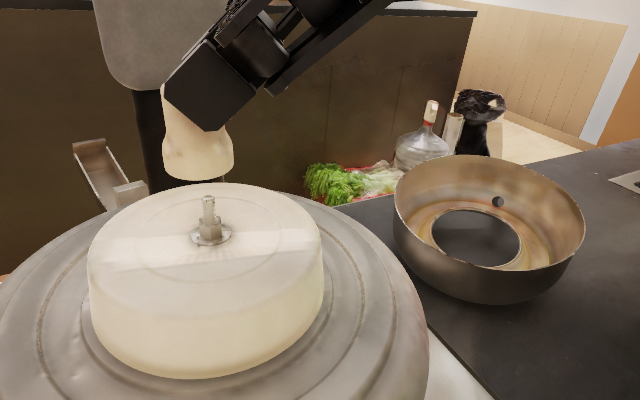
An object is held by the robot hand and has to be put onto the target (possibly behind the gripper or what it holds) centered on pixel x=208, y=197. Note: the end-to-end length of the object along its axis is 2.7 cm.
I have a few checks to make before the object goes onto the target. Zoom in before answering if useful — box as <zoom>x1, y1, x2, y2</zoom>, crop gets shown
<zoom>140, 100, 270, 230</zoom>
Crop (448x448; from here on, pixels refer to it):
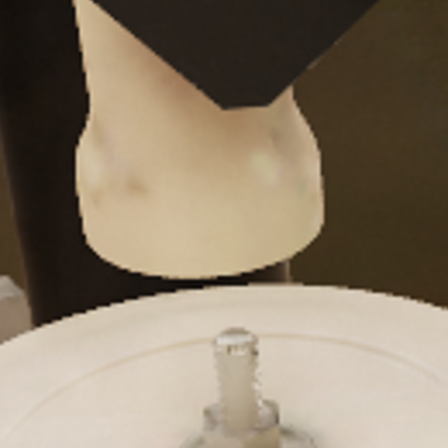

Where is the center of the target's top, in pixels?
(234, 336)

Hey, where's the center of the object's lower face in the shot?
(207, 226)

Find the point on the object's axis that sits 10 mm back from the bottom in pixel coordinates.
(196, 129)

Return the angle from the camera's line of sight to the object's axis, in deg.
64.3°

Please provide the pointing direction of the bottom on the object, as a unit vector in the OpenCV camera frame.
[-0.06, 0.86, 0.51]

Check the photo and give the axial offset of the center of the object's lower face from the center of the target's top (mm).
14.2 mm

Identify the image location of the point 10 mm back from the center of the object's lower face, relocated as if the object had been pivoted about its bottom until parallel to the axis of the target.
(198, 129)

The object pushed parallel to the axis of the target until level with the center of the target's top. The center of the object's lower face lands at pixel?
(219, 351)

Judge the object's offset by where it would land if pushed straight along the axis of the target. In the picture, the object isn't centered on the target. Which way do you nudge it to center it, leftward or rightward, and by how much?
Rightward, 1.7 mm

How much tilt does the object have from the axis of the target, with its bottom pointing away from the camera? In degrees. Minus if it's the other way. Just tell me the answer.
-0.5

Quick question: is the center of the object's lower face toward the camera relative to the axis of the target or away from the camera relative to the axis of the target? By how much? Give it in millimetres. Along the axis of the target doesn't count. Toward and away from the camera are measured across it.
toward, 2.8 mm

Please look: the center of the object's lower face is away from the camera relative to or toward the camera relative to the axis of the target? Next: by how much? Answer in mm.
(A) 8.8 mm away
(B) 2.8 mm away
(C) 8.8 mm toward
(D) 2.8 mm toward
D
